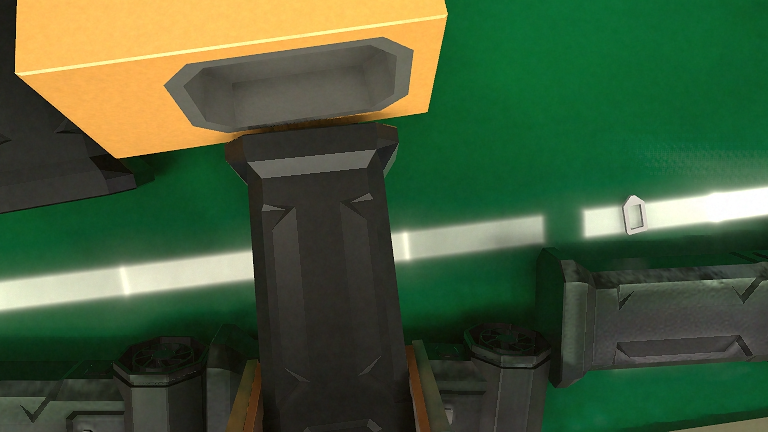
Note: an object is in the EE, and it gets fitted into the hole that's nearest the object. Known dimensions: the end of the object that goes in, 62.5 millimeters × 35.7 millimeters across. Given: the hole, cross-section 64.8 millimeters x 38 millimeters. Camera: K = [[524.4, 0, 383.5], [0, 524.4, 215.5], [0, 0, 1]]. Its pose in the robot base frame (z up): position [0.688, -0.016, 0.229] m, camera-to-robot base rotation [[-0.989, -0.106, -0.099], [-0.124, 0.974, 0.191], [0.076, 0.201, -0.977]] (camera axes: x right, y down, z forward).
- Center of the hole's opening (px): (296, 90)
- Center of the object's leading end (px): (314, 144)
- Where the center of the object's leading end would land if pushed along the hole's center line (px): (312, 134)
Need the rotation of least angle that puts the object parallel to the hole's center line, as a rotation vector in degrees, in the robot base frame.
[6, 0, 3]
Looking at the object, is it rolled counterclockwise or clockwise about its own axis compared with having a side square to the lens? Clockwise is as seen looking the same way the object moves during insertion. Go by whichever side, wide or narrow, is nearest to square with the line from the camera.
Counterclockwise
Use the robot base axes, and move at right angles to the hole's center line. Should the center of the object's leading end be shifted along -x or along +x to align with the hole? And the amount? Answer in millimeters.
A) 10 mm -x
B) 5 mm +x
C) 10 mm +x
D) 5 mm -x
B
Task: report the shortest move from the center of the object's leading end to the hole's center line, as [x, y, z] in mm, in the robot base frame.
[4.9, -15.2, 29.3]
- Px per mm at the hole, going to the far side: 1.7
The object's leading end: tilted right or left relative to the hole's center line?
Right
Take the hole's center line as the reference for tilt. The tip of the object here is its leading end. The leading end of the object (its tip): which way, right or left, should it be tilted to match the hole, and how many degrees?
Left, 3°
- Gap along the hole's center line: 4 mm
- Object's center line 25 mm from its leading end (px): (320, 207)
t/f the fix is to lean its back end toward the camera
true
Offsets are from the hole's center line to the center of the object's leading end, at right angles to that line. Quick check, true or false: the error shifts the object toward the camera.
False
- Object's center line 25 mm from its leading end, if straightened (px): (323, 205)
